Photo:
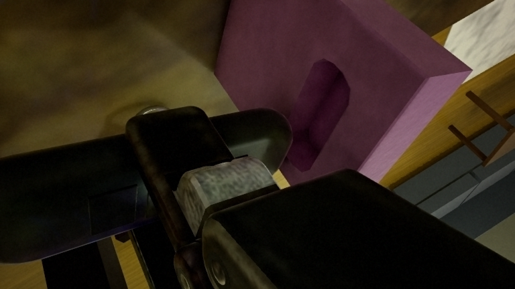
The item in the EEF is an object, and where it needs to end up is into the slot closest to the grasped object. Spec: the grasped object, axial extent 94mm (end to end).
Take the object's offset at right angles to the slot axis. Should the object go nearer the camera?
Yes
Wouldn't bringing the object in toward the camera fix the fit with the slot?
Yes
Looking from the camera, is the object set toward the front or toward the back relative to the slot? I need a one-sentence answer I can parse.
It is set toward the back.
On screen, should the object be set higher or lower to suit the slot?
higher
